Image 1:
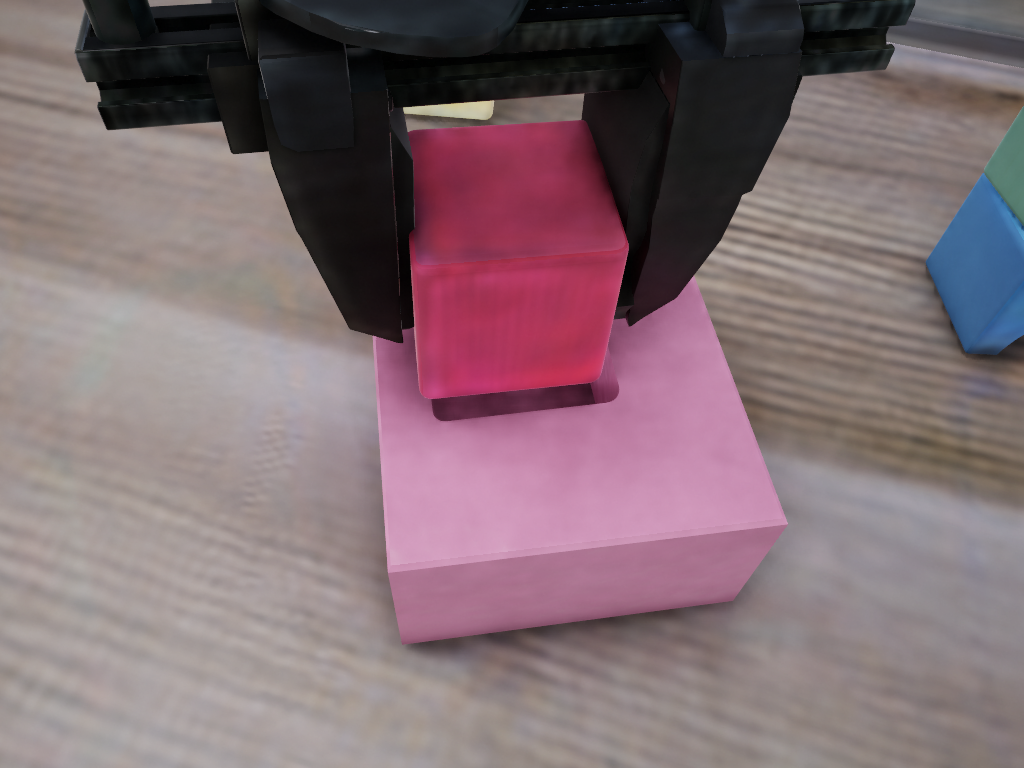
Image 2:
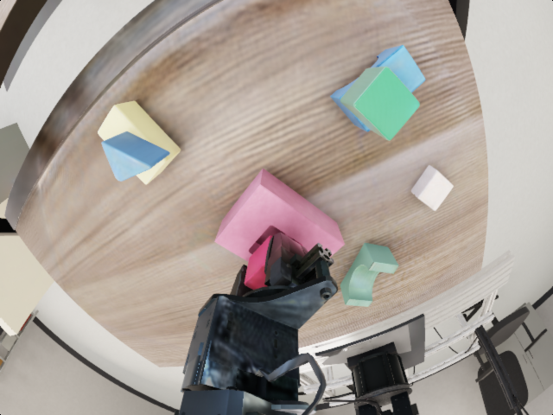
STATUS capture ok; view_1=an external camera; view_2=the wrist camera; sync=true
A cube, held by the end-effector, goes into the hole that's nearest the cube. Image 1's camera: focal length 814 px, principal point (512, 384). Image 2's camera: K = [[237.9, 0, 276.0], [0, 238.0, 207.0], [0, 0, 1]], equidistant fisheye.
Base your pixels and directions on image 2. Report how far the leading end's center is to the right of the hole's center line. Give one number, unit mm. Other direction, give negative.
-0.6

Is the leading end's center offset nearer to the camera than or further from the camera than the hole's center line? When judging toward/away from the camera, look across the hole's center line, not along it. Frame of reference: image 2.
Further

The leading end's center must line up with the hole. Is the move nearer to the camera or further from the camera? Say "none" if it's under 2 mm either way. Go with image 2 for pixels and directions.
Nearer

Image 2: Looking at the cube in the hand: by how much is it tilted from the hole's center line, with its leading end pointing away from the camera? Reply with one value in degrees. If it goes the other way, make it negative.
+1
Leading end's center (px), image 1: (501, 323)
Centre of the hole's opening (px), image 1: (515, 335)
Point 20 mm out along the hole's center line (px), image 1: (521, 255)
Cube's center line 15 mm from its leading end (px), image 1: (504, 259)
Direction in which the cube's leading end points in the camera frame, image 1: [-0.04, 0.60, 0.80]
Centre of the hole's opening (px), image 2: (275, 248)
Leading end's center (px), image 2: (274, 256)
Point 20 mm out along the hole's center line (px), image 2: (275, 266)
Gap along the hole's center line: 5.5 mm
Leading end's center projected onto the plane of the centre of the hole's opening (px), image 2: (274, 252)
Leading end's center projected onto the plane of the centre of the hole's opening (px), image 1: (500, 343)

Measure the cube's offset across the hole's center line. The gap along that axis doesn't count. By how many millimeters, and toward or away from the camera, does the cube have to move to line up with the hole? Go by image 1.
2.0 mm away from the camera.

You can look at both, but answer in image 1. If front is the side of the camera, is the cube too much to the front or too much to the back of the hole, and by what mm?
Too much to the front, 2.0 mm.
